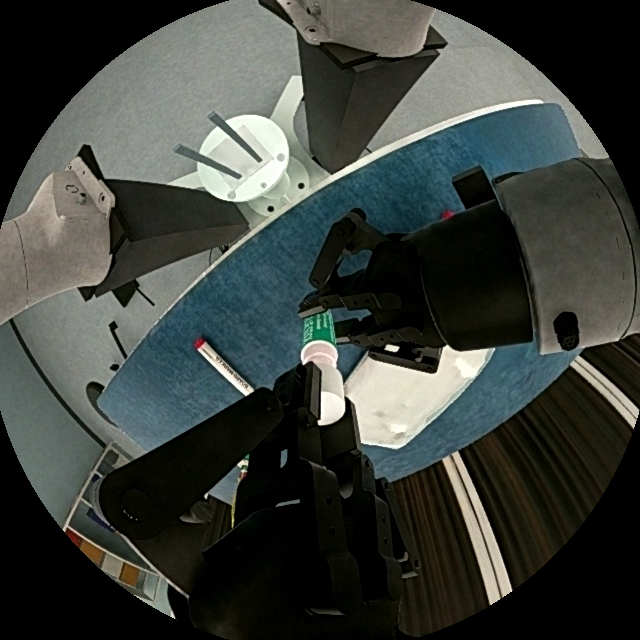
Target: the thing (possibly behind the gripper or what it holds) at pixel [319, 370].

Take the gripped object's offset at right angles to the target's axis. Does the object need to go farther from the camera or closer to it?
Farther from the camera, by 2 mm.
